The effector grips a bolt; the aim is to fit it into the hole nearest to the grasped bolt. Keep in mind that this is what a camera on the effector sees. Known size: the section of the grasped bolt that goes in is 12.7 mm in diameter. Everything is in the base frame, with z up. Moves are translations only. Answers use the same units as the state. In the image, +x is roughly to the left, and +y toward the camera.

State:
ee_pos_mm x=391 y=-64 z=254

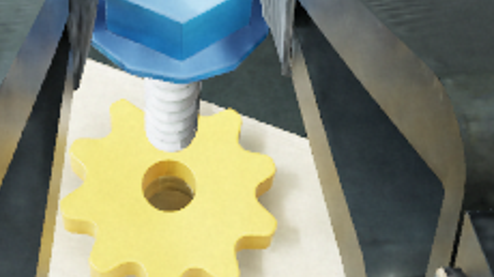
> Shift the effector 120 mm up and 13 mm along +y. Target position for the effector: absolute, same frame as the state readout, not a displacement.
x=391 y=-51 z=374
